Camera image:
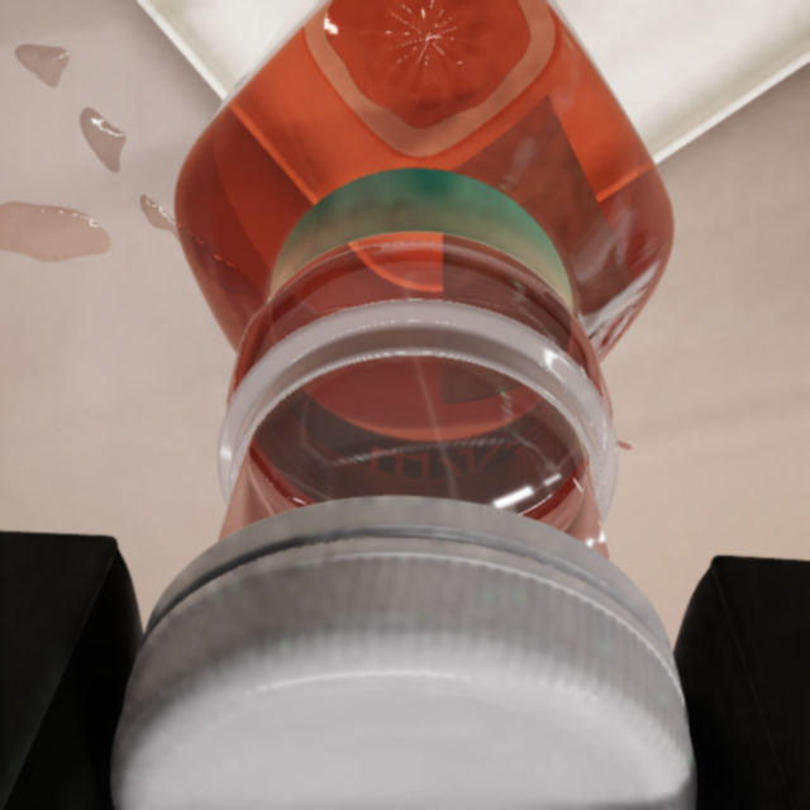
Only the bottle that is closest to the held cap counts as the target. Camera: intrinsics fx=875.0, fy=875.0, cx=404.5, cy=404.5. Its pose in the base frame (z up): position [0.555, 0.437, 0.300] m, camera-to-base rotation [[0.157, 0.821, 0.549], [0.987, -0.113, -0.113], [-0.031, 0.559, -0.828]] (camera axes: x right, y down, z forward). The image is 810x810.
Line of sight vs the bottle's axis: 46 degrees
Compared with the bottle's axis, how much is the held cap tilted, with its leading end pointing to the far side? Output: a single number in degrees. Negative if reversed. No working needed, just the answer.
-1
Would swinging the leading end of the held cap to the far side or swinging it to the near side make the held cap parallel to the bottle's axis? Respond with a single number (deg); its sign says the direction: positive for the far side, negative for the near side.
1
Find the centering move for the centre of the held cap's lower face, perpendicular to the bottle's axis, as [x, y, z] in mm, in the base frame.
[1.7, -0.2, 0.0]
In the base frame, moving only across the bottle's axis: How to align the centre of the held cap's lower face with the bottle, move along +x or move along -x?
+x
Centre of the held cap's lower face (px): (405, 690)
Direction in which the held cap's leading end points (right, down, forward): [0.03, -0.58, 0.82]
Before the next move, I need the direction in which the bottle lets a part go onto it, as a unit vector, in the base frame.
[0.00, 0.00, -1.00]
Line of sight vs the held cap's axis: 53 degrees
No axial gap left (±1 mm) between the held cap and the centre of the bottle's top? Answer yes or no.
No
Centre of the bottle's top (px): (411, 583)
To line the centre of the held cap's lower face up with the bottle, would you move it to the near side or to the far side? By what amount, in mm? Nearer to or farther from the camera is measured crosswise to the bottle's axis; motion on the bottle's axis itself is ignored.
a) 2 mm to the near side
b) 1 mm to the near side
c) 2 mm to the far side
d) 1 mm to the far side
c
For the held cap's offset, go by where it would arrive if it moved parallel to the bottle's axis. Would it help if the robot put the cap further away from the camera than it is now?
Yes
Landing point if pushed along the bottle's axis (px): (410, 570)
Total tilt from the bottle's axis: 1 degree
